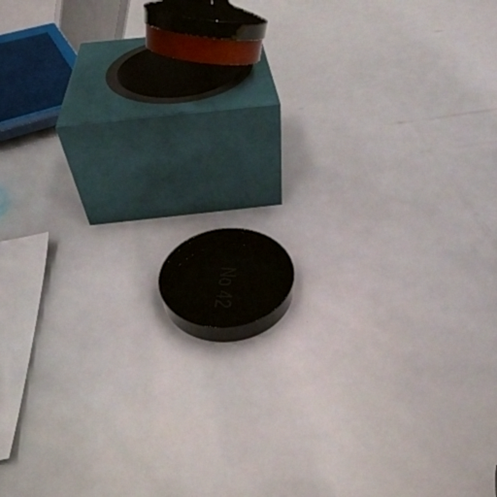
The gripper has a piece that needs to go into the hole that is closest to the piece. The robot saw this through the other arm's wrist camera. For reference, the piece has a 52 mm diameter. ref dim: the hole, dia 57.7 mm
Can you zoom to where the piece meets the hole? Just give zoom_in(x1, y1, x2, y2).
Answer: zoom_in(40, 0, 330, 290)
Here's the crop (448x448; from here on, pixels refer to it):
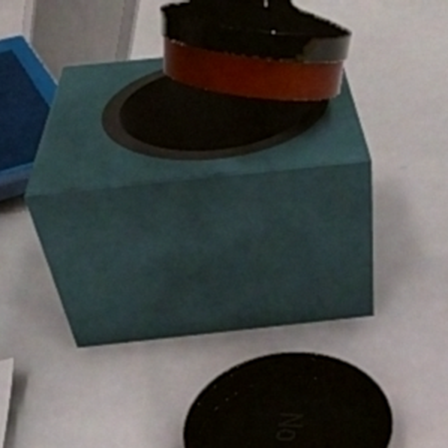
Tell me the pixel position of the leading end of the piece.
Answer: (252, 80)
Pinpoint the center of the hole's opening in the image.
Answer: (215, 103)
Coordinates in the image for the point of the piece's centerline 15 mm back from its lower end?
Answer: (257, 22)
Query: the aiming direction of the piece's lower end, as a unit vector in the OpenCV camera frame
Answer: [-0.13, 0.86, 0.49]
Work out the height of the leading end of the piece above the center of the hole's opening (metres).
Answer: 0.0103 m
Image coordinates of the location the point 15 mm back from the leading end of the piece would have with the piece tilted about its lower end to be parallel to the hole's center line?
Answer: (246, 25)
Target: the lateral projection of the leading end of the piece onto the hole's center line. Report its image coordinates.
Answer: (210, 69)
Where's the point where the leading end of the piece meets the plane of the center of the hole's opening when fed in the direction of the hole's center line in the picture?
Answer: (256, 114)
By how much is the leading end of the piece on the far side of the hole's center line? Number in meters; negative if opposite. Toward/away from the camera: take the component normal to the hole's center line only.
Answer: -0.0103
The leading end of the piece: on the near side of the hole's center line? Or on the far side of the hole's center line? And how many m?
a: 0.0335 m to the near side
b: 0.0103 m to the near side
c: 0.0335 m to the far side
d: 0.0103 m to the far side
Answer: b
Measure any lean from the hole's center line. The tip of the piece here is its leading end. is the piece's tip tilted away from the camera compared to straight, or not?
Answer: no
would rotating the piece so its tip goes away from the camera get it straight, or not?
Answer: yes
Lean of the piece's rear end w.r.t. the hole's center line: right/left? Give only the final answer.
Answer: Right
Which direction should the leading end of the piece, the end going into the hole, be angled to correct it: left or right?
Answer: right
